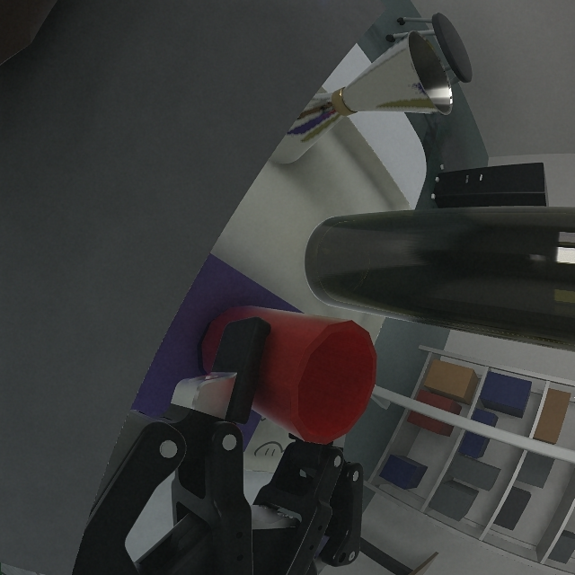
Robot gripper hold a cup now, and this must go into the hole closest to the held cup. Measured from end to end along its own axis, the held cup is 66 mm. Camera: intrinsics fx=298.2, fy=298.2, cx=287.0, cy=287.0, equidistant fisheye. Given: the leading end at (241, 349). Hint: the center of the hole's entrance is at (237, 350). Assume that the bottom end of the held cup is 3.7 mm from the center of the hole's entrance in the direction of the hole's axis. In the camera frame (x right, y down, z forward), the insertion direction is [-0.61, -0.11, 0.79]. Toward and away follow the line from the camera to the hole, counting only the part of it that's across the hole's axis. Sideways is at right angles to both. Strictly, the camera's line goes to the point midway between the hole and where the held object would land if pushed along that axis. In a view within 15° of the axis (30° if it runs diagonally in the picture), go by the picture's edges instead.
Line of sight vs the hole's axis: 33°
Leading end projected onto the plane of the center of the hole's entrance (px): (238, 347)
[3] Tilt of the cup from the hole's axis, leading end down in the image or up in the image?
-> Down
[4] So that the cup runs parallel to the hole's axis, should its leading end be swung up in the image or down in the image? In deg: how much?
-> 4° up
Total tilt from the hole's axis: 5°
